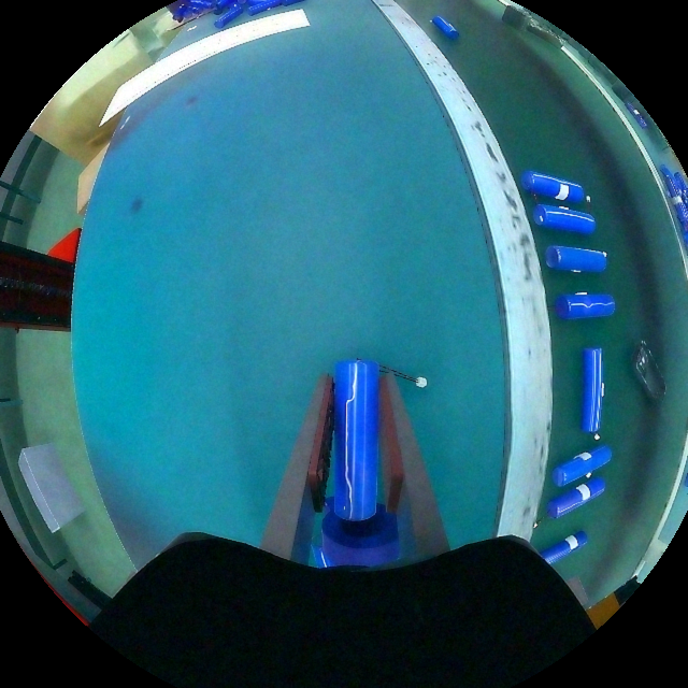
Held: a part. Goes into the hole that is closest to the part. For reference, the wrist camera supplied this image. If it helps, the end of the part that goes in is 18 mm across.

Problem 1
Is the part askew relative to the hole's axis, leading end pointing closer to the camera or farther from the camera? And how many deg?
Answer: 8° closer
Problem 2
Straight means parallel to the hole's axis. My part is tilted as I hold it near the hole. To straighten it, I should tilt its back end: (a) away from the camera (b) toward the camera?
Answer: b
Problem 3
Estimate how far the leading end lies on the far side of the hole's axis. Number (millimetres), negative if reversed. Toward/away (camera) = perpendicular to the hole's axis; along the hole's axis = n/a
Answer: -6.5
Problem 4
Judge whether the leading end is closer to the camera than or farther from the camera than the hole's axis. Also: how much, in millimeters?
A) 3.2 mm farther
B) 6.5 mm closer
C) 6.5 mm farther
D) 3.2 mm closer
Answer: B
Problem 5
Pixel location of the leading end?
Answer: (355,512)
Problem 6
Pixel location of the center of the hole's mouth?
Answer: (363,522)
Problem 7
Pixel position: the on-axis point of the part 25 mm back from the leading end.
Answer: (356,461)
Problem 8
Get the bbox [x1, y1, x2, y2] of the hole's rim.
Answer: [339, 509, 387, 537]
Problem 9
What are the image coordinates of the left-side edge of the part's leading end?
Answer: (334,512)
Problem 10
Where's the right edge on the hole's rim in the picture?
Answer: (387,521)
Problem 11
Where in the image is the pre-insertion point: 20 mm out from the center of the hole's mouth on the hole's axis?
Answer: (363,488)
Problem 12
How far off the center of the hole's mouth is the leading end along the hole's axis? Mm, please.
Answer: 11.0 mm
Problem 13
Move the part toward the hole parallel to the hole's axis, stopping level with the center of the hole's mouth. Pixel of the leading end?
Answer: (355,530)
